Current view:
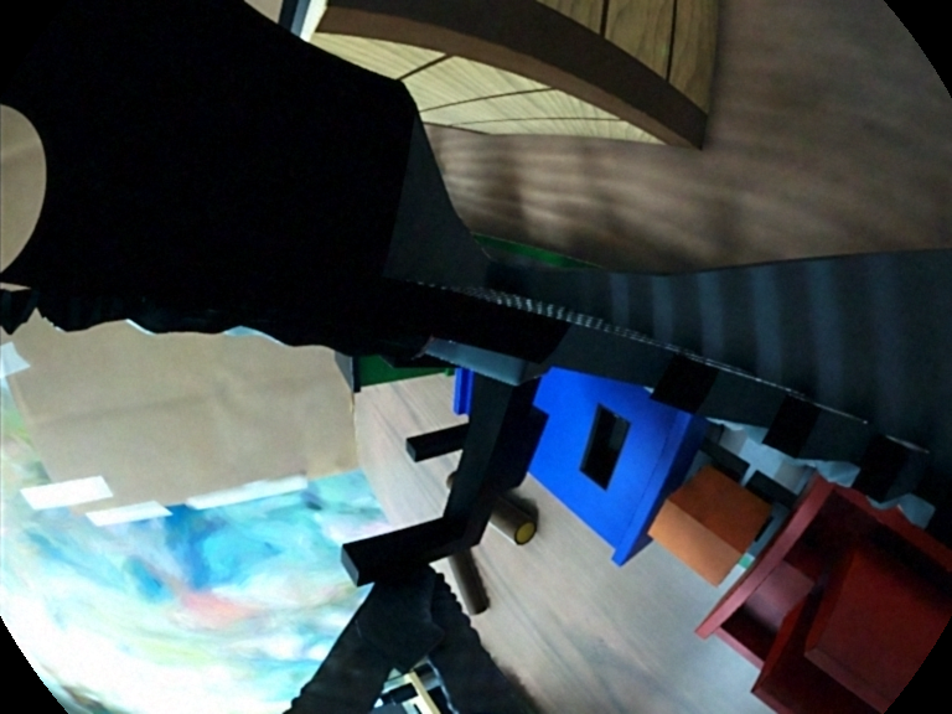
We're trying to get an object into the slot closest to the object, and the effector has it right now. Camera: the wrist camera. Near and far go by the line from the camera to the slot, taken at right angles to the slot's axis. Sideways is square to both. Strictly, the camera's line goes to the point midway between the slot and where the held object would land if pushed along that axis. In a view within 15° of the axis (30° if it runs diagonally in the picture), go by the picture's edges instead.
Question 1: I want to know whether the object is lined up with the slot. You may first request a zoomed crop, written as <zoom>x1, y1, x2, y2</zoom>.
<zoom>190, 244, 660, 714</zoom>
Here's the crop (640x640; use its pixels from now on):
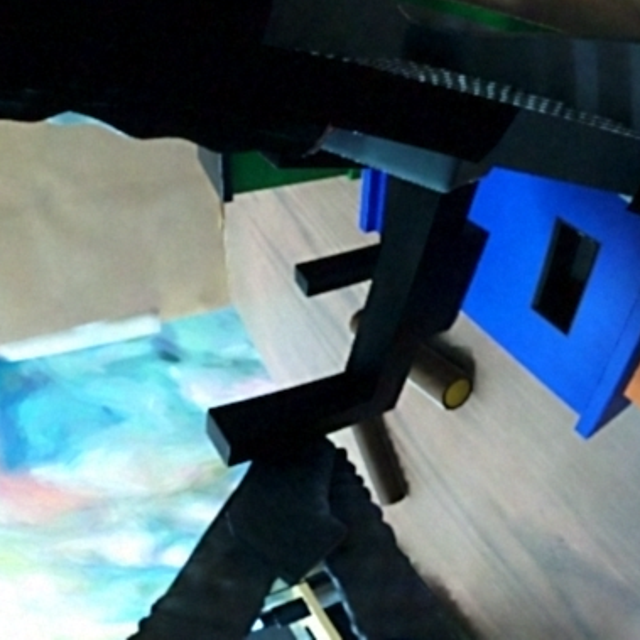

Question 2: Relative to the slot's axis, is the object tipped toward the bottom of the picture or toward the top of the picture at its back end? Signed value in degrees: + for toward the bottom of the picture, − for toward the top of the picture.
-3

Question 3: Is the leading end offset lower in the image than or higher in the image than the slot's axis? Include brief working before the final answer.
Leading end at (460, 270), slot at (563, 278)
Gap along the axis ≈ 23.7 mm
Pushed straight in, it lands at (548, 237)
Its miss has a component of 43.7 px toward the top of the picture
Scale that way ≈ 4.85 px/mm
Offset = 43.7 / 4.85 = 9.0 mm
So: Higher

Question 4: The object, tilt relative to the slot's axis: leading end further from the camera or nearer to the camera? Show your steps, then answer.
If it were straight, the object would be seen about 54° from end-on
It's seen about 41° from end-on
Its back end leans 54 - 41 = 13° nearer to the camera, so its leading end points further from the camera
So: Further

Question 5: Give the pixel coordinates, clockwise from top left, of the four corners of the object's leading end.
(462, 211), (494, 231), (457, 325), (429, 303)

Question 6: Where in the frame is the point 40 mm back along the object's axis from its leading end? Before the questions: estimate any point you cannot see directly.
(252, 312)

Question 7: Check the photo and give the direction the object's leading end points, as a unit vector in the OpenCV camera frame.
[0.73, 0.02, 0.68]

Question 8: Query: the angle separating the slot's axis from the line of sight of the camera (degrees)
44°

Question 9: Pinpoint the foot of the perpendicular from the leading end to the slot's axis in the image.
(476, 318)

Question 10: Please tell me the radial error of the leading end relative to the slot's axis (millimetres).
9.0 mm
